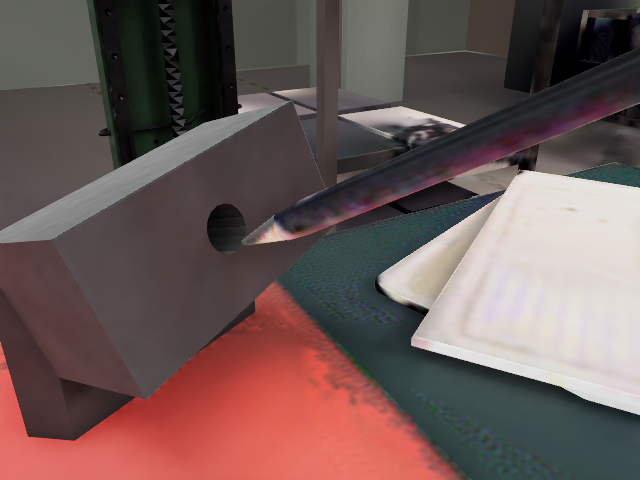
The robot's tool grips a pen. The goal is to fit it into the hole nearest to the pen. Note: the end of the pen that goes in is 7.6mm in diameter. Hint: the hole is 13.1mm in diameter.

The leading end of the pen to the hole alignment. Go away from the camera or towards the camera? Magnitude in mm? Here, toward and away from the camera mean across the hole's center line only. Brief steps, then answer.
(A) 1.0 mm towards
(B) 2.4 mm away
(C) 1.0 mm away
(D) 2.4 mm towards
Leading end at (243, 242), hole at (227, 228)
Gap along the axis ≈ 4.8 mm
Pushed straight in, it lands at (230, 243)
Its miss has a component of 3.0 px away from the camera
Scale that way ≈ 2.99 px/mm
Offset = 3.0 / 2.99 = 1.0 mm
Answer: A
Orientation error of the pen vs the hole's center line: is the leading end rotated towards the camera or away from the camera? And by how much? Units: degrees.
3° towards
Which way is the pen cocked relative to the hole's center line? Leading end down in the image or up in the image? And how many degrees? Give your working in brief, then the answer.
Leading end at (243, 242)
50 mm back along its center line: (414, 170)
If it were straight, that would be at (420, 234)
The difference has a component of 65.4 px up in the image
At about 5.11 px/mm, that's 65.4 / 5.11 = 12.8 mm
Its rear end leans asin(12.8 / 50) = 15° that way, so its leading end points down in the image
Answer: 15° down
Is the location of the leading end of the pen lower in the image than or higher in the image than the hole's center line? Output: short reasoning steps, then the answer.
Leading end at (243, 242), hole at (227, 228)
Gap along the axis ≈ 4.8 mm
Pushed straight in, it lands at (230, 243)
Its miss has a component of 14.7 px down in the image
Scale that way ≈ 3.93 px/mm
Offset = 14.7 / 3.93 = 3.7 mm
Answer: Lower
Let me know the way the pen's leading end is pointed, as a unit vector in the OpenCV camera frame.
[-0.76, 0.29, 0.59]
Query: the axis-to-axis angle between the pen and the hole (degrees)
15
